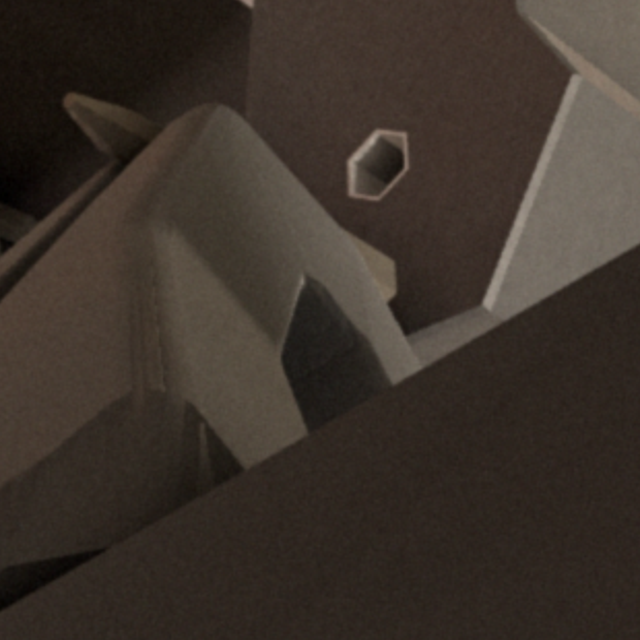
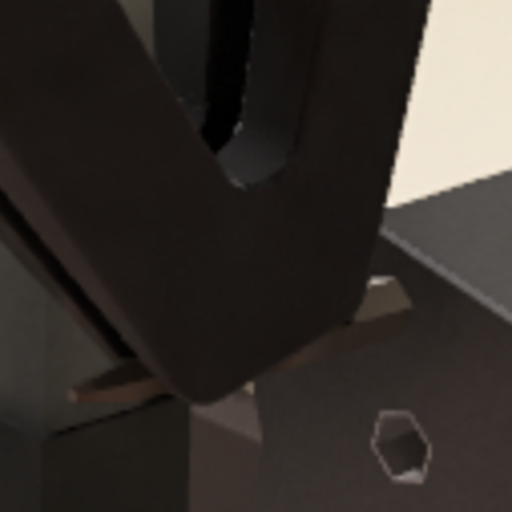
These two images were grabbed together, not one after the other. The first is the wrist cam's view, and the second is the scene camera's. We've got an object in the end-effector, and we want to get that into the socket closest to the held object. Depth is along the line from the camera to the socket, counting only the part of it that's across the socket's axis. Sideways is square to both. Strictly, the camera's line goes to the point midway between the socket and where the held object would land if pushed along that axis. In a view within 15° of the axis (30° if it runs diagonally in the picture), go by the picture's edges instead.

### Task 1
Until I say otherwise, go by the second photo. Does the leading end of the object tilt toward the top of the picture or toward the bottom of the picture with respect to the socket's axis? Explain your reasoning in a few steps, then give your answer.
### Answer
Leading end at (389, 306)
20 mm back along its center line: (168, 368)
If it were straight, that would be at (174, 381)
The difference has a component of 14.4 px toward the top of the picture
At about 15.73 px/mm, that's 14.4 / 15.73 = 0.9 mm
Its tail end leans asin(0.9 / 20) = 3° that way, so its leading end points toward the bottom of the picture
=> down
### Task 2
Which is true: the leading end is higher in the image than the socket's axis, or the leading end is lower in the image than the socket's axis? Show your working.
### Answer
Leading end at (389, 306), socket at (401, 446)
Gap along the axis ≈ 3.0 mm
Pushed straight in, it lands at (420, 296)
Its miss has a component of 134.8 px toward the top of the picture
Scale that way ≈ 14.52 px/mm
Offset = 134.8 / 14.52 = 9.3 mm
=> higher
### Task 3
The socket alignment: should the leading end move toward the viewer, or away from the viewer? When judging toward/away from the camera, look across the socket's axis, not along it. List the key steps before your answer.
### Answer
The second photo: leading end at (389, 306), socket at (401, 446)
The first photo: leading end at (370, 287), socket at (377, 164)
Let g be the gap along the axis, d the offset away from the second photo's camera, and s the offset downward in the second photo
s ≈ -9.3 mm
In the second photo it looks -2.7 mm out along the axis: 0.73 g + 0.68 d + 0.02 s = -2.7
In the first photo it looks 6.7 mm across the axis (down is positive): -1.0 d + 0.03 s = 6.7
Solving: g = 3.1 mm, d = -7.0 mm
=> away
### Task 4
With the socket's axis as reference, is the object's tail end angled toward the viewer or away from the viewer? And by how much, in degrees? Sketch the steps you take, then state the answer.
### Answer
If it were straight, the object would be seen about 46° from end-on
It's seen about 47° from end-on
Its tail end leans 47 - 46 = 1° away from the viewer, so its leading end points toward the viewer
=> 1 deg away
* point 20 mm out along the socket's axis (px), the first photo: (173, 30)
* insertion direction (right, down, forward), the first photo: [0.63, 0.43, 0.65]
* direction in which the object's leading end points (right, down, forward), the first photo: [0.60, 0.42, 0.68]
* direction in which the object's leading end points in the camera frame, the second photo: [0.60, -0.20, 0.77]
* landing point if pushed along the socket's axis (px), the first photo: (400, 305)
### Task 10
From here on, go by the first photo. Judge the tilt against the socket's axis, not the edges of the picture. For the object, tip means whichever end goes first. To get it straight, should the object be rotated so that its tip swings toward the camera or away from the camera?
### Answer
Toward the camera
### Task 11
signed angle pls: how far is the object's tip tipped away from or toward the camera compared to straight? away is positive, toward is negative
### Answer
+3°
